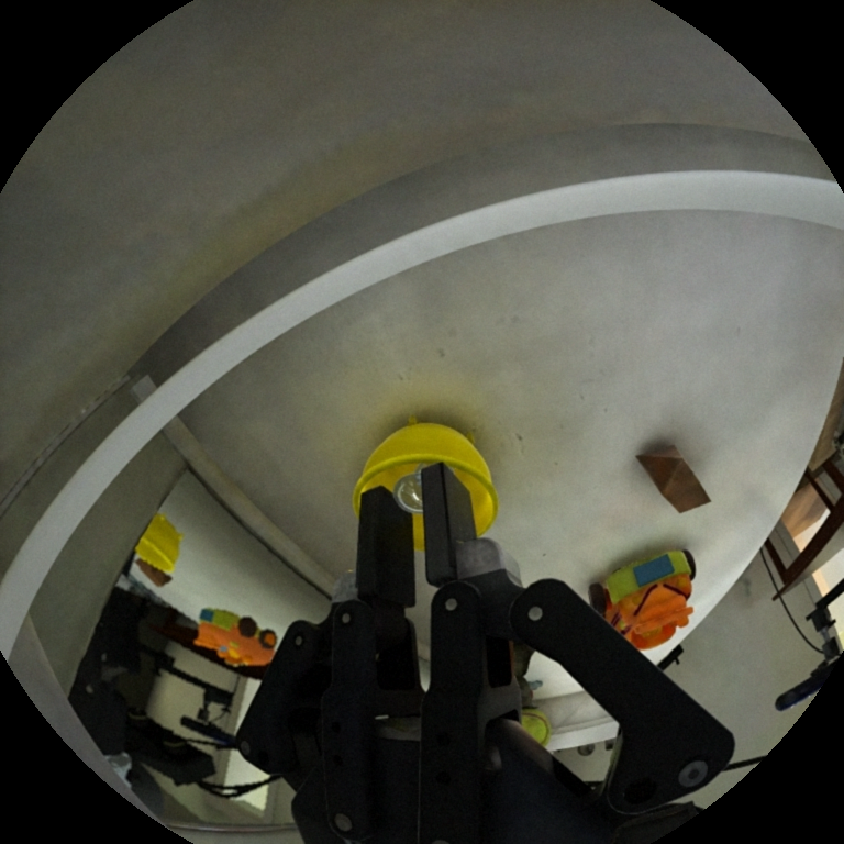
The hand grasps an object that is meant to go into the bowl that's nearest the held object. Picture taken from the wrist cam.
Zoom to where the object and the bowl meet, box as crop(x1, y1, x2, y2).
crop(220, 310, 530, 620)
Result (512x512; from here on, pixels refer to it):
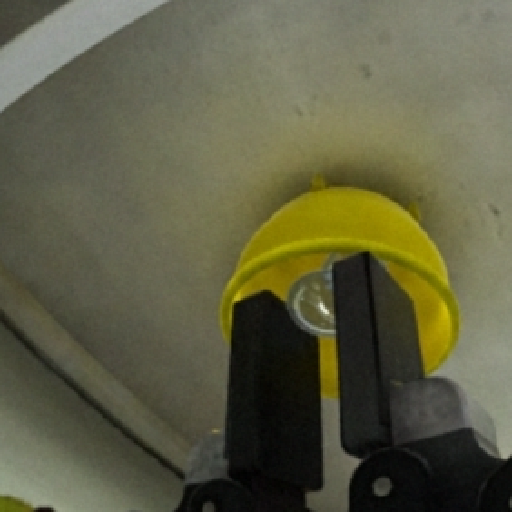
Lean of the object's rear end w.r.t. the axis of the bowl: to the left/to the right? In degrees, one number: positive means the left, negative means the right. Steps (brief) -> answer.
Leading end at [333, 290]
10 mm back along its center line: [334, 330]
If it were straight, that would be at [331, 326]
The difference has a component of 3.5 px to the right
At about 4.99 px/mm, that's 3.5 / 4.99 = 0.7 mm
Its rear end leans asin(0.7 / 10) = 4° that way, so its leading end points to the left
=> -4
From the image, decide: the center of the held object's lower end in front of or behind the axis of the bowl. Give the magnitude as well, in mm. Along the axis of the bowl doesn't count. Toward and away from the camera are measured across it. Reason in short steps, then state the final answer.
Leading end at [333, 290], bowl at [339, 336]
Gap along the axis ≈ 3.4 mm
Pushed straight in, it lands at [334, 279]
Its miss has a component of 56.1 px toward the viewer
Scale that way ≈ 2.84 px/mm
Offset = 56.1 / 2.84 = 19.8 mm
=> In front, 19.8 mm
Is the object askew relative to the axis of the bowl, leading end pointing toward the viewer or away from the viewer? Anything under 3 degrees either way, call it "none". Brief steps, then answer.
If it were straight, the object would be seen about 47° from end-on
It's seen about 53° from end-on
Its rear end leans 53 - 47 = 6° away from the viewer, so its leading end points toward the viewer
=> Toward
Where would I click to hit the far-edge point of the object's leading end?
[332, 315]
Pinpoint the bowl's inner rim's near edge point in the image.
[345, 254]
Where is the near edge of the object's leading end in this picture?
[335, 262]
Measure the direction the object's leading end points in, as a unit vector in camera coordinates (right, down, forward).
[-0.02, -0.67, 0.74]
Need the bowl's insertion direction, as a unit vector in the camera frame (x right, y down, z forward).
[0.05, -0.58, 0.81]
